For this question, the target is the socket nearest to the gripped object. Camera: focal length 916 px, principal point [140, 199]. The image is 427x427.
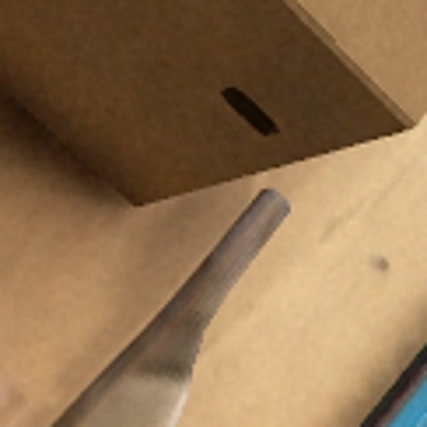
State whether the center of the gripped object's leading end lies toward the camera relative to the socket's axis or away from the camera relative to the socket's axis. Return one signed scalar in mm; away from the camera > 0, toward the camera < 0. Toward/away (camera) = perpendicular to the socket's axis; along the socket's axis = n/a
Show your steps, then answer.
Leading end at [280, 194], socket at [250, 111]
Gap along the axis ≈ 3.7 mm
Pushed straight in, it lands at [300, 166]
Its miss has a component of 13.8 px away from the camera
Scale that way ≈ 4.66 px/mm
Offset = 13.8 / 4.66 = 3.0 mm
Final answer: 3.0

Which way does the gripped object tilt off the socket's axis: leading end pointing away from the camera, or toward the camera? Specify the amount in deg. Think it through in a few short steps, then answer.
Leading end at [280, 194]
20 mm back along its center line: [156, 359]
If it were straight, that would be at [160, 358]
The difference has a component of 5.7 px away from the camera
At about 2.22 px/mm, that's 5.7 / 2.22 = 2.6 mm
Its rear end leans asin(2.6 / 20) = 7° that way, so its leading end points toward the camera
Final answer: 7° toward

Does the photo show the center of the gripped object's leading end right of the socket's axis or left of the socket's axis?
Right
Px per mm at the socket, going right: 10.4
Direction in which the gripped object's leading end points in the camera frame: [0.60, -0.77, 0.19]
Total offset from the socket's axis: 7.7 mm
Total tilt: 7°
